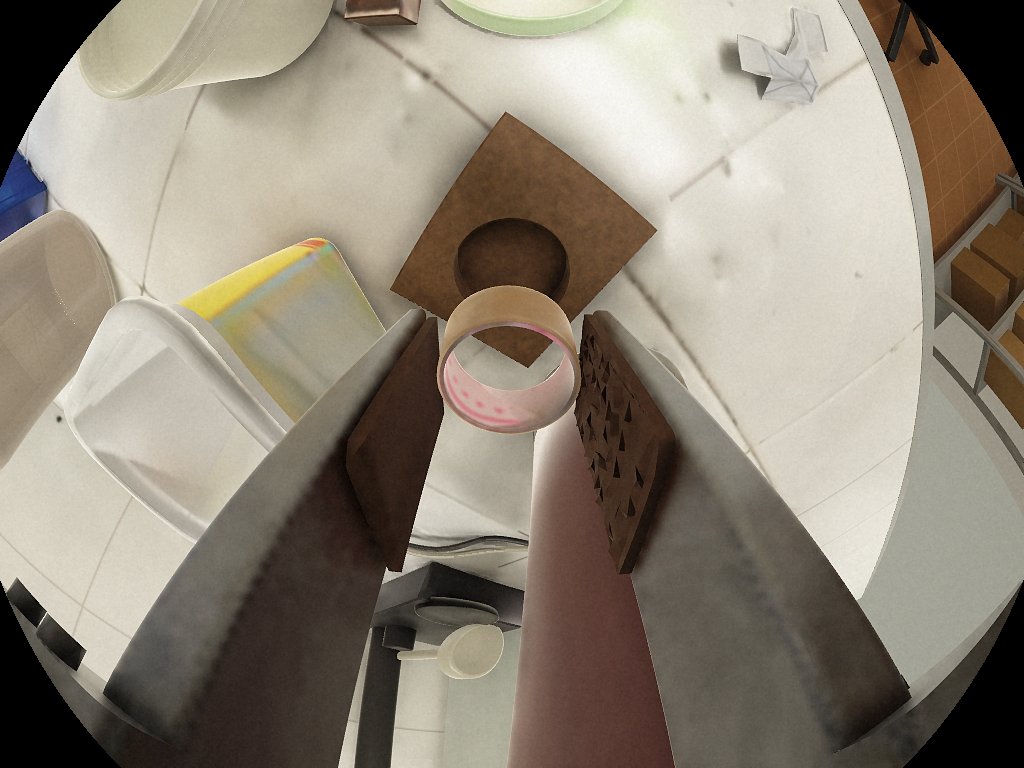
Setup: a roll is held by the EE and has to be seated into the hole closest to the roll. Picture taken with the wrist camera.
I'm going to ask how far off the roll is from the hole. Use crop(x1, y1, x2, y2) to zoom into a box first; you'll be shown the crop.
crop(350, 130, 640, 420)
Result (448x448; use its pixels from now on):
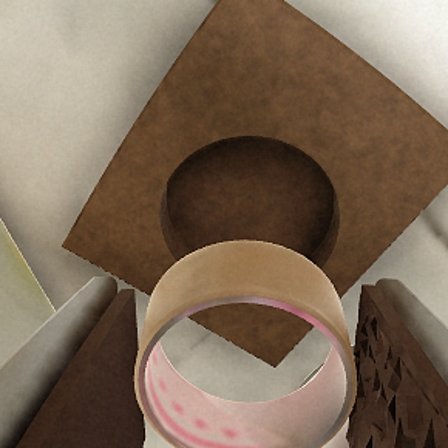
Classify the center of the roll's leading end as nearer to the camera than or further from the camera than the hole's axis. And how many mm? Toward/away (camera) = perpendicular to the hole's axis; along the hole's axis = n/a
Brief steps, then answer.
Leading end at (244, 332), hole at (249, 223)
Gap along the axis ≈ 33.4 mm
Pushed straight in, it lands at (247, 242)
Its miss has a component of 18.9 px further from the camera
Scale that way ≈ 4.37 px/mm
Offset = 18.9 / 4.37 = 4.3 mm
Final answer: Further, 4.3 mm
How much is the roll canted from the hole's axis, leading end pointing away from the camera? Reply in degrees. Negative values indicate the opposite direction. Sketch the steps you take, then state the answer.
Leading end at (244, 332)
10 mm back along its center line: (244, 367)
If it were straight, that would be at (243, 371)
The difference has a component of 3.3 px nearer to the camera
At about 5.4 px/mm, that's 3.3 / 5.4 = 0.6 mm
Its rear end leans asin(0.6 / 10) = 3° that way, so its leading end points further from the camera
Final answer: 3
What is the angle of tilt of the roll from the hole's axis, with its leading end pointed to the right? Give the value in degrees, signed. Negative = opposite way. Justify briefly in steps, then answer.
Leading end at (244, 332)
10 mm back along its center line: (244, 367)
If it were straight, that would be at (243, 371)
The difference has a component of 0.6 px to the right
At about 6.86 px/mm, that's 0.6 / 6.86 = 0.1 mm
Its rear end leans asin(0.1 / 10) = 1° that way, so its leading end points to the left
Final answer: -1
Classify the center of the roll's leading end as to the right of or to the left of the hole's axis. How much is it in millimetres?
Left, 0.1 mm
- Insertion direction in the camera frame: [0.01, -0.65, 0.76]
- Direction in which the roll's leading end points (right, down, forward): [0.00, -0.60, 0.80]
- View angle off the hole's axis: 24°
